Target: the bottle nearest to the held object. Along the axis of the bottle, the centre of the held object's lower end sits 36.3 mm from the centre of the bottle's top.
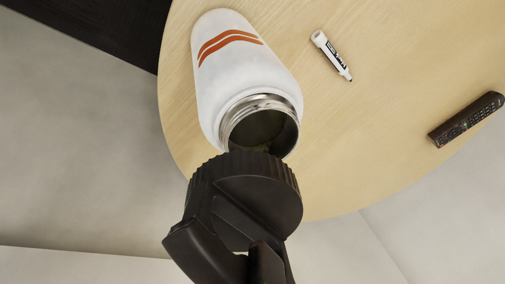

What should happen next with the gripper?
Tilt the held object's tail end 8 degrees to the right and 6 degrees away from the viewer, pivoting on its leading end. Shift the held object 24.5 mm to the right and 3.4 mm toward the viewer. Then guide it straight on.
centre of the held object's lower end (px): [243, 192]
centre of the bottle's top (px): [264, 141]
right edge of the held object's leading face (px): [296, 180]
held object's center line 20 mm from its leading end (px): [244, 218]
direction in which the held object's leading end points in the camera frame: [-0.07, -0.57, 0.82]
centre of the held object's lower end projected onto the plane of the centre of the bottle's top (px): [233, 155]
